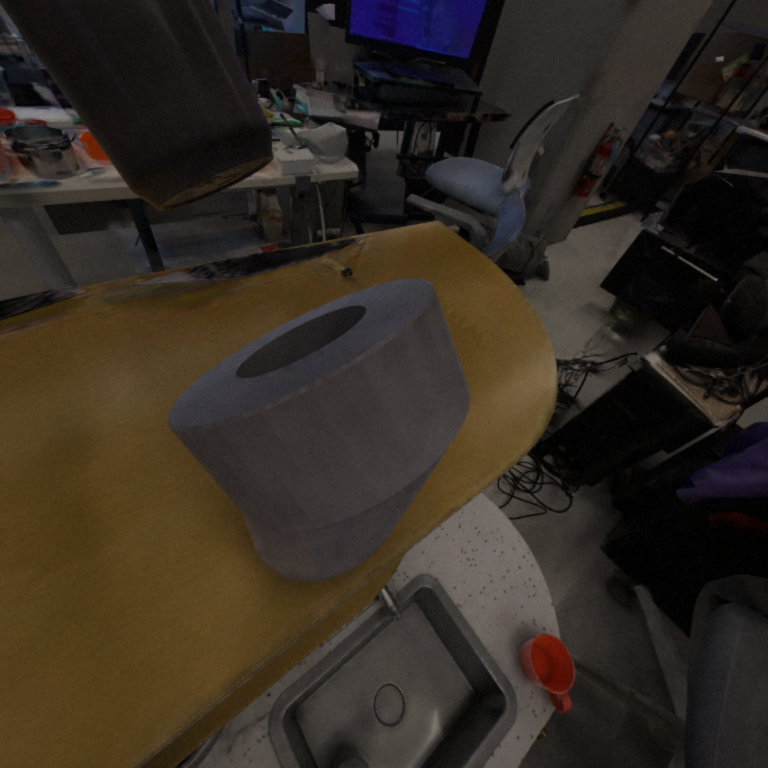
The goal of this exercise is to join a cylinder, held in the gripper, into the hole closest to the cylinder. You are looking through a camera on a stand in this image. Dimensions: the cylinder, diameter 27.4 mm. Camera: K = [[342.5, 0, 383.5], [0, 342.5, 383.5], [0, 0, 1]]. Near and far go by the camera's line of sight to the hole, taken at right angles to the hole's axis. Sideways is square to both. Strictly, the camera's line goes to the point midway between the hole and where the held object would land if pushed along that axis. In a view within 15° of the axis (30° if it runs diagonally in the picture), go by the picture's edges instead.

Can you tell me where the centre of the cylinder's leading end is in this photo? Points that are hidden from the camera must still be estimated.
(217, 184)
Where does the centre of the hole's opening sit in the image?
(301, 338)
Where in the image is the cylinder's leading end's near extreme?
(213, 175)
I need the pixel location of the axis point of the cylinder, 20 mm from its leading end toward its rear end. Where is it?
(141, 52)
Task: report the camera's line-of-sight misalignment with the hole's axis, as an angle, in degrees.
78°
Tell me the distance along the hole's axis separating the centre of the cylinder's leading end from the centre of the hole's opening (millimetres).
32.8 mm
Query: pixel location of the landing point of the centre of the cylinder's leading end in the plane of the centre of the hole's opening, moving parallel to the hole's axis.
(302, 335)
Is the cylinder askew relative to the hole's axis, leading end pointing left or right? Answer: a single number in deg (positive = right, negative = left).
1
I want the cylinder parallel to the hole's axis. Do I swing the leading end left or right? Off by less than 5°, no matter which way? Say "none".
none
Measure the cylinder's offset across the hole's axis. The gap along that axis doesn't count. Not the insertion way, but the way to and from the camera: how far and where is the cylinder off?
2.1 mm too far from the camera
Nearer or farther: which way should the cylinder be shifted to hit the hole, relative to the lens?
Nearer
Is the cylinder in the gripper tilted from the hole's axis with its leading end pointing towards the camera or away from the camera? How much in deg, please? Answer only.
Away, 5°
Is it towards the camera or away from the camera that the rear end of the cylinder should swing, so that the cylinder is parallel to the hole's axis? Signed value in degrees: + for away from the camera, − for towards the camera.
5
